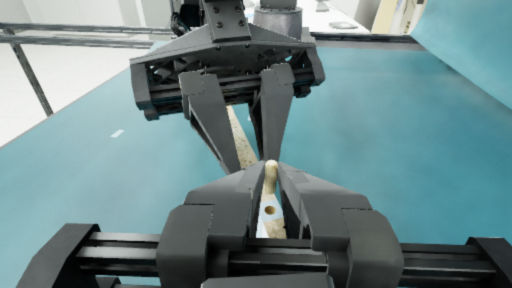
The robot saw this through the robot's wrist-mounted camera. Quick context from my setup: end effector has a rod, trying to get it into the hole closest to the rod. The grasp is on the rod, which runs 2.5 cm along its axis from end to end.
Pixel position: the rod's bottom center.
(270,191)

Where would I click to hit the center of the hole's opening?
(270,210)

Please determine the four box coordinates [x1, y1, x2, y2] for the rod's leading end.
[264, 186, 276, 195]

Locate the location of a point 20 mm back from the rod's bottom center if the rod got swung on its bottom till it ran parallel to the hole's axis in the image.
(271,168)

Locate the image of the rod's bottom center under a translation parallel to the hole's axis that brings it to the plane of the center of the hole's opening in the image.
(269,204)

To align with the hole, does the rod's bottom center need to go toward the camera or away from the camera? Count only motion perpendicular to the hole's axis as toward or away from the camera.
Toward

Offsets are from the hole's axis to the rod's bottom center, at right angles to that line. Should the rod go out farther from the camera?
No

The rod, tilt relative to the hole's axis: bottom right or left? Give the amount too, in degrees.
0 degrees
